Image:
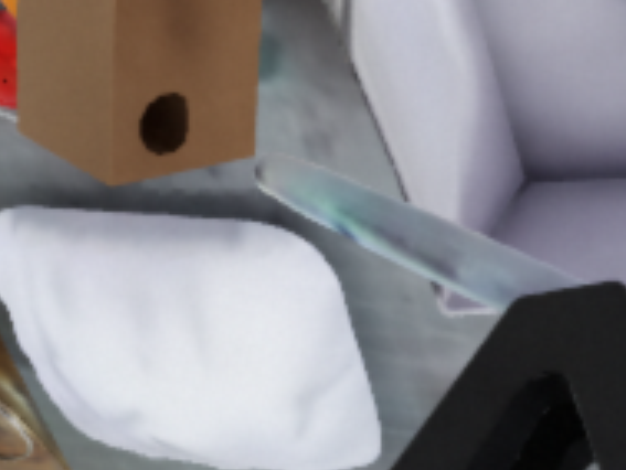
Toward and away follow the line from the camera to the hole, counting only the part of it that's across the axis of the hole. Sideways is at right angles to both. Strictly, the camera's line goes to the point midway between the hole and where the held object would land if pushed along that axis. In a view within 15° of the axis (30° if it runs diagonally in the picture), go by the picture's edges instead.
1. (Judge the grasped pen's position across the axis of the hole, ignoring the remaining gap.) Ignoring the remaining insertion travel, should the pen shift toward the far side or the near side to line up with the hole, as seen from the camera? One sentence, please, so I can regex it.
It should shift toward the near side.

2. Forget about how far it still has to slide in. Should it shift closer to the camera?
Yes

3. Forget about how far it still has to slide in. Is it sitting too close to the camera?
No

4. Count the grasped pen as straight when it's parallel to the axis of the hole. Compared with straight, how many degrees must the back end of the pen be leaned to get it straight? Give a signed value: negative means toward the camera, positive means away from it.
+6°
